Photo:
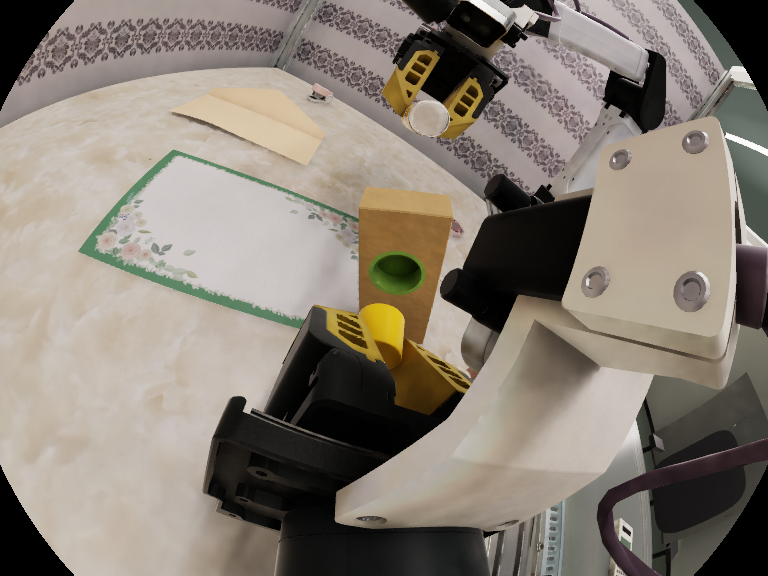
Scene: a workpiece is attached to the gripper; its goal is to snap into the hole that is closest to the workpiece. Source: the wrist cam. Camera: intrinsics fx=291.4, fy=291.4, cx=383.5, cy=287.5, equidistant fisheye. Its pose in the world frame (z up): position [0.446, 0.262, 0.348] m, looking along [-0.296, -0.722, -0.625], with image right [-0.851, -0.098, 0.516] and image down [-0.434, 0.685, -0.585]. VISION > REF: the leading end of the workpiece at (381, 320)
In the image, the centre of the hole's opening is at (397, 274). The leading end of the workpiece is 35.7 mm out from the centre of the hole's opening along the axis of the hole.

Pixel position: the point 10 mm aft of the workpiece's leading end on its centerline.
(379, 334)
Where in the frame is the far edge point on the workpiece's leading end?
(379, 335)
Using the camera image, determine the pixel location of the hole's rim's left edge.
(372, 271)
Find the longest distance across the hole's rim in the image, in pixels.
49
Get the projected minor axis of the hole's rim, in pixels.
37
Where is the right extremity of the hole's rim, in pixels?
(421, 277)
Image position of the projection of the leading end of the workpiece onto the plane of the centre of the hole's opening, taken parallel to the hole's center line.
(387, 276)
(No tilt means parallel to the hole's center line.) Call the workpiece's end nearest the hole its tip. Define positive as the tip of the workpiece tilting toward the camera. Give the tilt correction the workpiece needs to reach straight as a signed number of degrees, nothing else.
4
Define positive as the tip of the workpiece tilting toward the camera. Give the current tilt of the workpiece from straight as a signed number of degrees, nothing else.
-4
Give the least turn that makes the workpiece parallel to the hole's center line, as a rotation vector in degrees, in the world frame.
[-3, 0, 2]
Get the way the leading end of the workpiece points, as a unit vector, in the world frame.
[-0.03, -1.00, -0.06]
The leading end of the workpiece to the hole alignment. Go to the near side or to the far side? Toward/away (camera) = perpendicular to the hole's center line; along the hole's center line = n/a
Near side
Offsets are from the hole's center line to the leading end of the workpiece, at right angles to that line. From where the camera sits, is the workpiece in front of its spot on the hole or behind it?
behind
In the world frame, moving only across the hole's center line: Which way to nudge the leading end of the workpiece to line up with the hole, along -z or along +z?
+z
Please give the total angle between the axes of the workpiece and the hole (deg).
4
